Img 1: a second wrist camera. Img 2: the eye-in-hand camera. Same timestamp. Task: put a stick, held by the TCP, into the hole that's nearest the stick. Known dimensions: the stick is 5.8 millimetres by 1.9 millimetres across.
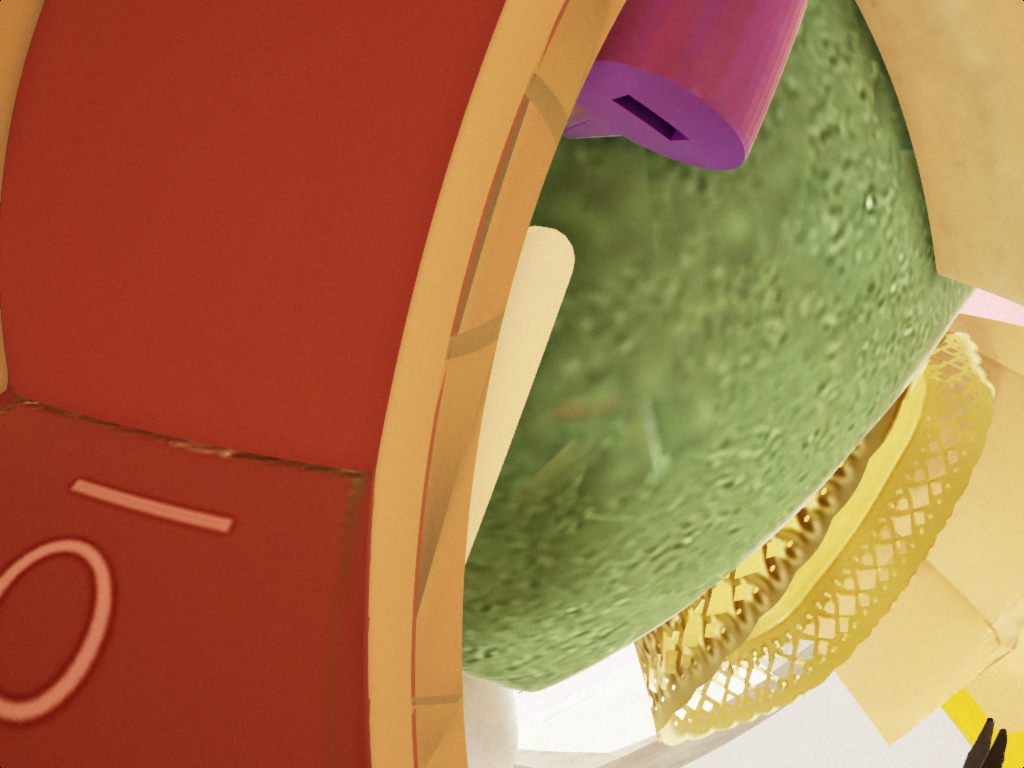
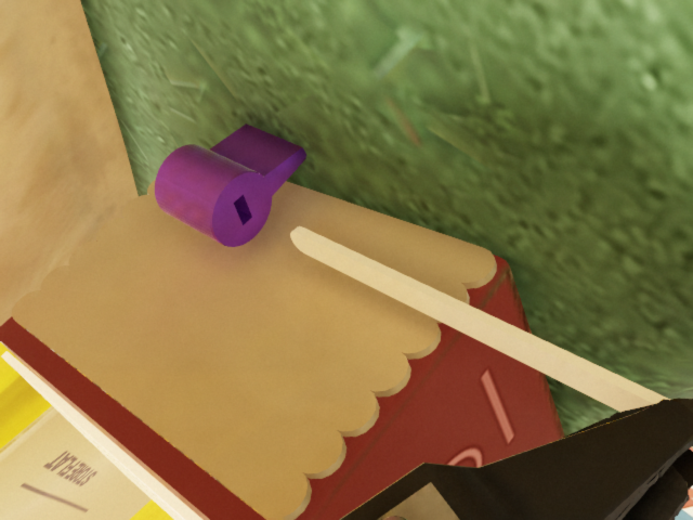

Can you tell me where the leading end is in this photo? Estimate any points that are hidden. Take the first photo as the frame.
[550, 228]
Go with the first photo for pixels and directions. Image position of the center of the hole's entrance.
[651, 118]
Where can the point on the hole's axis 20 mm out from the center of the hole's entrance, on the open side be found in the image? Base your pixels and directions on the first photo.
[551, 320]
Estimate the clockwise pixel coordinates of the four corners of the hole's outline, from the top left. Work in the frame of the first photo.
[611, 99], [628, 94], [689, 139], [670, 140]
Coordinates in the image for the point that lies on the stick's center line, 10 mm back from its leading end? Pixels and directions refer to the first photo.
[513, 336]
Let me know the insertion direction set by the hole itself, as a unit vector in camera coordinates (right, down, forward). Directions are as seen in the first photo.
[0.42, -0.86, -0.30]
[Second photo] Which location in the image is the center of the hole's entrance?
[243, 210]
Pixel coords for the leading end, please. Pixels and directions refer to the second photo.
[294, 235]
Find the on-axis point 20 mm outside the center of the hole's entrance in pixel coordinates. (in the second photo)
[309, 243]
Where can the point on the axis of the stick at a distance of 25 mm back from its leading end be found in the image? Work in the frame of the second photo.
[378, 276]
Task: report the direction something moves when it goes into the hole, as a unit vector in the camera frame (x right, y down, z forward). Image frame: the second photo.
[-0.74, -0.38, 0.55]
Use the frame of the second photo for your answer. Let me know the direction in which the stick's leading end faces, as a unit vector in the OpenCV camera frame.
[-0.69, -0.33, 0.64]
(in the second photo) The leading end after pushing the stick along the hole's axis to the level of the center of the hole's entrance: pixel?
[253, 214]
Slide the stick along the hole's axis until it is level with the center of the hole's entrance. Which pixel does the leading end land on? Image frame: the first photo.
[613, 102]
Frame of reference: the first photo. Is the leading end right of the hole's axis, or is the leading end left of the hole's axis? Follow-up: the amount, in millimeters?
3.6 mm left
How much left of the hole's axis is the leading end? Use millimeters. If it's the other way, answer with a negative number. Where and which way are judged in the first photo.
3.6
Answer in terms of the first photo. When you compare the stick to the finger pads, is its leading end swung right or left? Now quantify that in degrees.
4° right
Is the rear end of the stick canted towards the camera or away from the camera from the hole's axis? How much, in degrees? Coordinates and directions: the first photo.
0°
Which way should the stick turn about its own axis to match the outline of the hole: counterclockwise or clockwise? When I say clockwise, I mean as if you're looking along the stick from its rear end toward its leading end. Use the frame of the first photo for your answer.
Counterclockwise
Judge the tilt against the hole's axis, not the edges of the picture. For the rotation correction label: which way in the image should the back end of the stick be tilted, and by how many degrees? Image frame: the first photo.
Left, 7°
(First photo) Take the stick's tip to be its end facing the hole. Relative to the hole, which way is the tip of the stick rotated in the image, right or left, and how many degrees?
Left, 7 degrees
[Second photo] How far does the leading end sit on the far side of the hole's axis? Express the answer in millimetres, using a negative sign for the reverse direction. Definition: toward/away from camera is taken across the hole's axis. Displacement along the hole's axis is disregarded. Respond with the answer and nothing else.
3.6
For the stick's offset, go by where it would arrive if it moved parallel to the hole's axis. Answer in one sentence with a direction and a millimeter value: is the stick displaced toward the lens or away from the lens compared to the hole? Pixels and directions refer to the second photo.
It is displaced 3.6 mm away from the lens.
